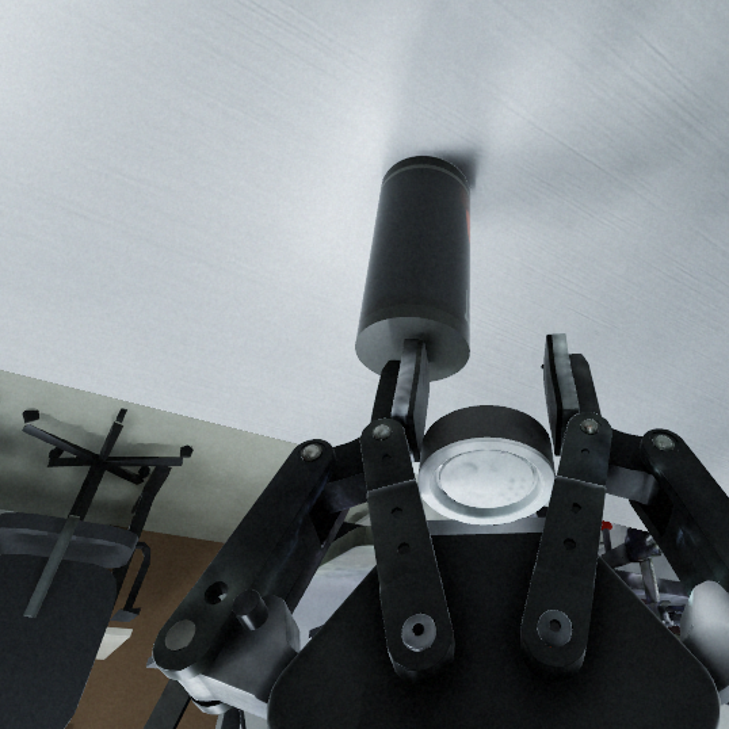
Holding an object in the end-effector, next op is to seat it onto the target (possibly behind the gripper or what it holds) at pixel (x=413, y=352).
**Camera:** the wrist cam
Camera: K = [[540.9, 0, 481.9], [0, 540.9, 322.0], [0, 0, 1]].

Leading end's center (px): (486, 450)
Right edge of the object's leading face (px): (551, 453)
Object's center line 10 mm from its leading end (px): (486, 477)
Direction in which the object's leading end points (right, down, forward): [0.00, -0.60, 0.80]
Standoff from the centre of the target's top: 37 mm
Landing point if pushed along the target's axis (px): (484, 352)
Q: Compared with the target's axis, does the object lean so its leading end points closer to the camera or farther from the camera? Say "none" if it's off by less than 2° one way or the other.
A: Farther
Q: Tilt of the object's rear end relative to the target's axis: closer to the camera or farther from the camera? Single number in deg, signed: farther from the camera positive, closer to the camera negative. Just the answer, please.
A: -14
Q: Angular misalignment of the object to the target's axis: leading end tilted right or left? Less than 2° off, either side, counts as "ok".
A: ok
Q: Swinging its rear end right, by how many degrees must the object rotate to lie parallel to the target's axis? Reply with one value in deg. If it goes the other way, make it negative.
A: +1
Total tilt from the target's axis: 14°
